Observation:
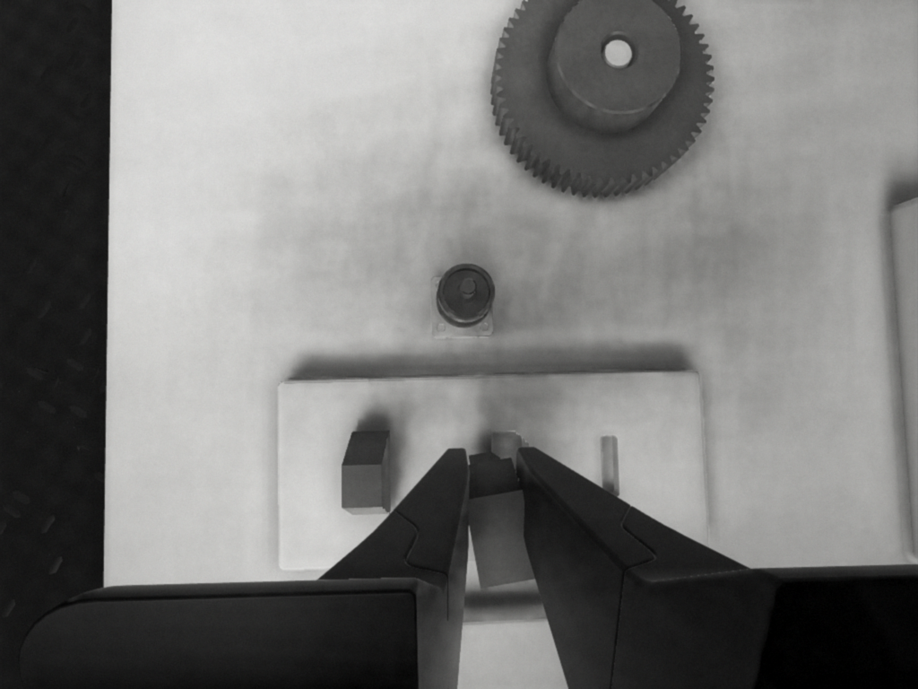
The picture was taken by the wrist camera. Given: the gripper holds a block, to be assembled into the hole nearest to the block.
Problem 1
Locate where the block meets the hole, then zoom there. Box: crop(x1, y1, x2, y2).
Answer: crop(360, 390, 550, 580)
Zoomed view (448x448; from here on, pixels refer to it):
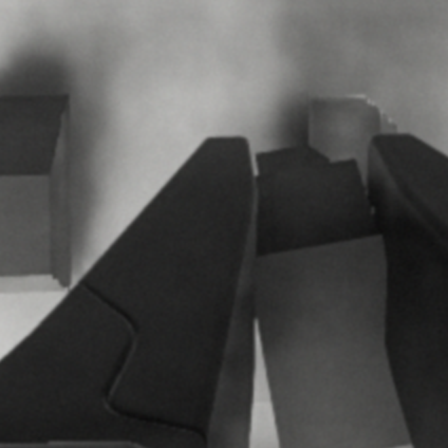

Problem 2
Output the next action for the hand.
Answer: Tilt the block's rear end 14 degrees toward the top of the picture, pivoting on its leading end. Move the block 6.0 mm to the right and 3.7 mm toward the top of the picture. Then slide it straight in.
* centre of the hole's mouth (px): [351, 176]
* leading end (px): [302, 215]
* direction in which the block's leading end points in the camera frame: [-0.04, -0.19, 0.98]

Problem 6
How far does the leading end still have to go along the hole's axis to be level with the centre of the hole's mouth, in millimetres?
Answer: Unclear when looking along the axis: probably 0 to 14 mm. A look from the side would settle it.
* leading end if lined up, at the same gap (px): [354, 181]
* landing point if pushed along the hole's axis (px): [299, 210]
